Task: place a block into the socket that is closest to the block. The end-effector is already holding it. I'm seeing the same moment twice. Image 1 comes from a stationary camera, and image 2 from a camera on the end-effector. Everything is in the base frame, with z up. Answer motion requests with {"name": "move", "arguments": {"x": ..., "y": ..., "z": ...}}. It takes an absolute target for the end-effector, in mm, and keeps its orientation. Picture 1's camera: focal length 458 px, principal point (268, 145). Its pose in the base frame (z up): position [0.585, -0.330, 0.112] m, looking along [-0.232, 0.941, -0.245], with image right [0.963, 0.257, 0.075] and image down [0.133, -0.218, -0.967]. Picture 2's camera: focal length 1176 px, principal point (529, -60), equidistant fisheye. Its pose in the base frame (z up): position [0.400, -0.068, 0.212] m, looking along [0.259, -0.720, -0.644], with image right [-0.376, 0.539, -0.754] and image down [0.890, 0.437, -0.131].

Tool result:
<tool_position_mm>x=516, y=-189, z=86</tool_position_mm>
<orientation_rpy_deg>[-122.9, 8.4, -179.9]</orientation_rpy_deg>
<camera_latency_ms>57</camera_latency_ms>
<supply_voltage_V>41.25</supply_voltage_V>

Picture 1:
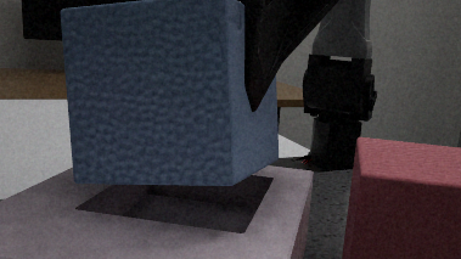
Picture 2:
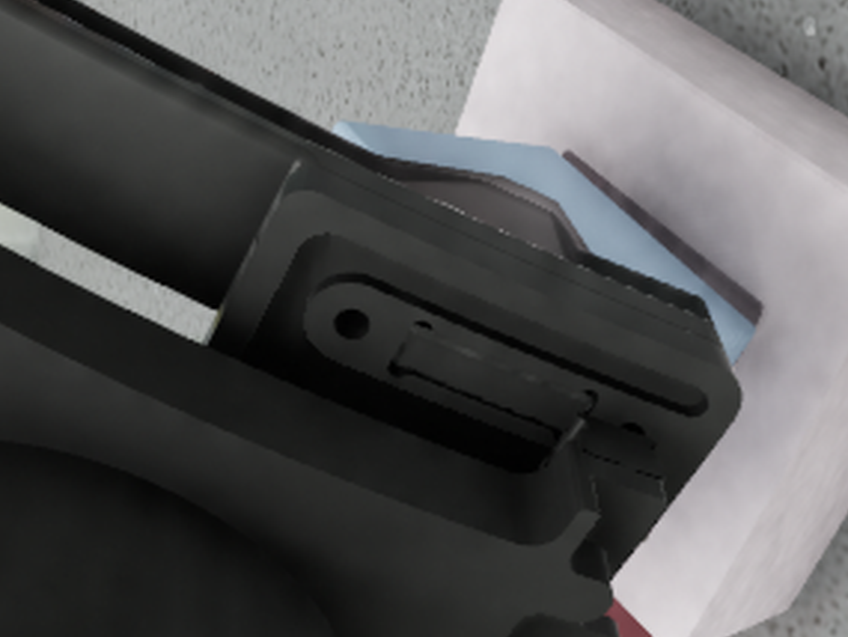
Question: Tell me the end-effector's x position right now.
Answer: 516
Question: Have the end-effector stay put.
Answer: {"name": "move", "arguments": {"x": 516, "y": -189, "z": 86}}
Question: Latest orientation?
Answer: [-122.9, 8.4, -179.9]
